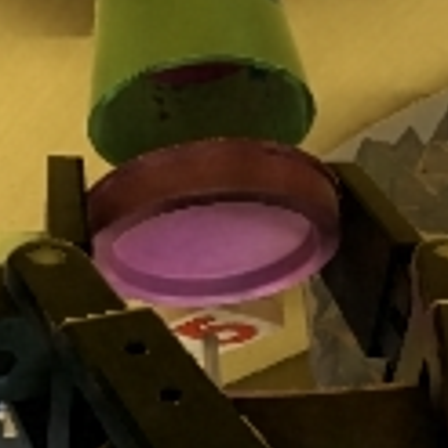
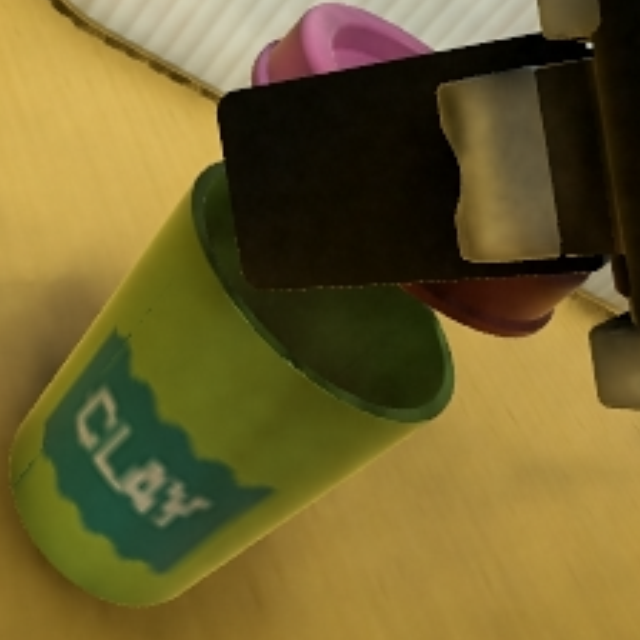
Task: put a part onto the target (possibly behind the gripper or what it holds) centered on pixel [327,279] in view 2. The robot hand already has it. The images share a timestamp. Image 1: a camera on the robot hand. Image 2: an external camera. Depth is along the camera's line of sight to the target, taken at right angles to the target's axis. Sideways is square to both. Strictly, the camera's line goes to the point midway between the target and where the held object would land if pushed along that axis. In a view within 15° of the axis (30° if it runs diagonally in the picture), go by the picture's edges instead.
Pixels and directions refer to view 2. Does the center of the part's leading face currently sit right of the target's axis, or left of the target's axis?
left
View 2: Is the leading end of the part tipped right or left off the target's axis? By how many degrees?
left, 1.1°
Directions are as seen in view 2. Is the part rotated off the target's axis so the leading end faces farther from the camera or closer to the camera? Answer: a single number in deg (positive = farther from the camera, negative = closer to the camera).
0.7
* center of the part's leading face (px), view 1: (209, 211)
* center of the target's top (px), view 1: (202, 127)
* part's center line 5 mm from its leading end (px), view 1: (212, 235)
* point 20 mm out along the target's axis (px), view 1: (211, 217)
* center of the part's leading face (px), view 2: (402, 180)
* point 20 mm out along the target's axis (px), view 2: (427, 179)
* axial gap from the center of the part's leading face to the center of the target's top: 17.5 mm
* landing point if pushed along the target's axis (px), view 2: (316, 267)
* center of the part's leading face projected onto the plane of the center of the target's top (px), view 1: (201, 133)
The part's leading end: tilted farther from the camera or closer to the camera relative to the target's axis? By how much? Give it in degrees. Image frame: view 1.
farther, 1.1°
